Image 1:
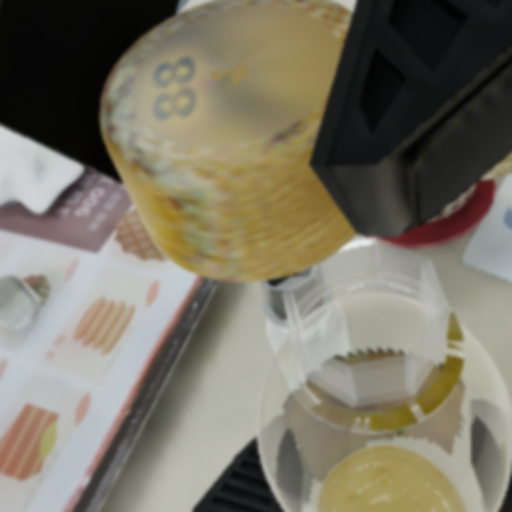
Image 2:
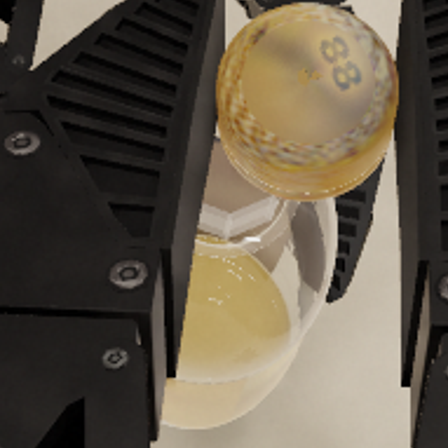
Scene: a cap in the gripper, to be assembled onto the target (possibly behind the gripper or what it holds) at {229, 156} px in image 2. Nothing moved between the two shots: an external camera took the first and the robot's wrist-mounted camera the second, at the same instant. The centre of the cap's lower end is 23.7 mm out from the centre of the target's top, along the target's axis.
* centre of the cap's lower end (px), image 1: [256, 184]
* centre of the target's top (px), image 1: [361, 299]
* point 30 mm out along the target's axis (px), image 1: [343, 154]
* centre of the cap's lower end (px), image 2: [305, 117]
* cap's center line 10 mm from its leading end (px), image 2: [307, 96]
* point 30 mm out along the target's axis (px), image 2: [239, 98]
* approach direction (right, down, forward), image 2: [-0.17, 0.43, 0.89]
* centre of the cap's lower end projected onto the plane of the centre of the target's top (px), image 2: [292, 161]
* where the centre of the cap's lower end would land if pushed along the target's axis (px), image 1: [289, 285]

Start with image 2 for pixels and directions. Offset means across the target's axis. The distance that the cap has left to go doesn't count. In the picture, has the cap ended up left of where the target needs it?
No

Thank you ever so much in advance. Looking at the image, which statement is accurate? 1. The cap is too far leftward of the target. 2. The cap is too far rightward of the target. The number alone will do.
2

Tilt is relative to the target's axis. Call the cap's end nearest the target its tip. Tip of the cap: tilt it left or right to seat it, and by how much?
Left by 5°

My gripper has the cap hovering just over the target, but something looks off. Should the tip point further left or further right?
Further left.
